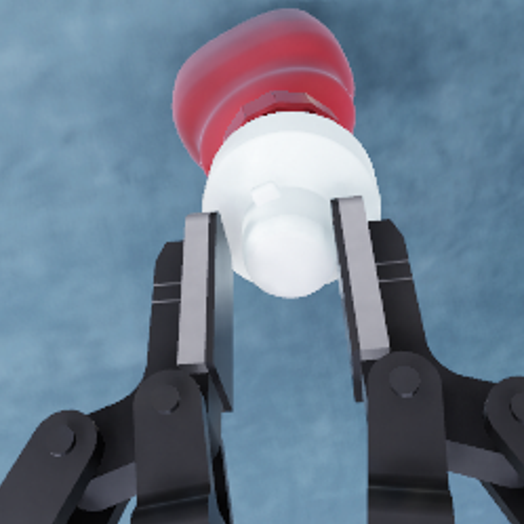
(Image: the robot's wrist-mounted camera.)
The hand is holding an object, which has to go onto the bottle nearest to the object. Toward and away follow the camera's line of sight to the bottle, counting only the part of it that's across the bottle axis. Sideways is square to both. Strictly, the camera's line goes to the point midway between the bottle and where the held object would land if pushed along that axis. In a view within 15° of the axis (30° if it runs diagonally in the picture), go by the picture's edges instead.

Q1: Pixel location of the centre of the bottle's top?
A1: [288, 165]

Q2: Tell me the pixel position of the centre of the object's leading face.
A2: [290, 190]

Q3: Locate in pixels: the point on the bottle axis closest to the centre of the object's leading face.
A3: [298, 190]

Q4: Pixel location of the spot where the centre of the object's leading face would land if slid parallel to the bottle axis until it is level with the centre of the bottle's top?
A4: [281, 164]

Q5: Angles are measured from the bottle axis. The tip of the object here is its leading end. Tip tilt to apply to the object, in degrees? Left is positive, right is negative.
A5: +9°

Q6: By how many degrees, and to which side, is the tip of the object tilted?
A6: 9° to the right

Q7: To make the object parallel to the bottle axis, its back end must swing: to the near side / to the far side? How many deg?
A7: 1° to the near side

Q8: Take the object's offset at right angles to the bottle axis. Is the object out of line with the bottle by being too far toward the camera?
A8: Yes

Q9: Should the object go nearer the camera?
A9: No
